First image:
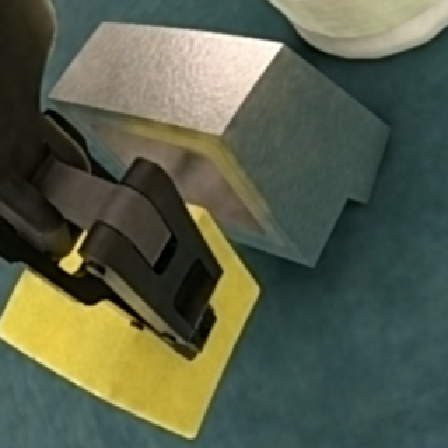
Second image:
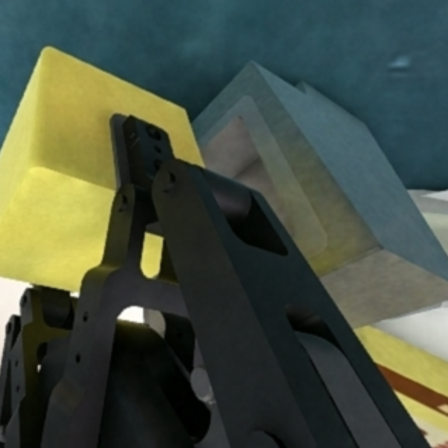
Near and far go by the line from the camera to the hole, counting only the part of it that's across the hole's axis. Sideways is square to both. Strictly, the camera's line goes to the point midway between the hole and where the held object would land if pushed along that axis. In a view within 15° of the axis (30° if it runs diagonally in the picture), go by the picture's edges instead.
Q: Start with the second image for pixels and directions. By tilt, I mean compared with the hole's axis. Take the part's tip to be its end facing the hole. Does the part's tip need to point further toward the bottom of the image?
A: Yes

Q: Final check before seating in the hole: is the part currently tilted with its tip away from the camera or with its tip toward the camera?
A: It is tilted with its tip 4.3° away from the camera.

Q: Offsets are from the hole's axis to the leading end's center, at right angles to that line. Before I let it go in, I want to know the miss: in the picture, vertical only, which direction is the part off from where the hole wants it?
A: Down

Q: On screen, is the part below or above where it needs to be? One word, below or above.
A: below

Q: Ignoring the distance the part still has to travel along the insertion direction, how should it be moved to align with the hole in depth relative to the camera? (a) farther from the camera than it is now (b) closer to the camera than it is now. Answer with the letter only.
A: b
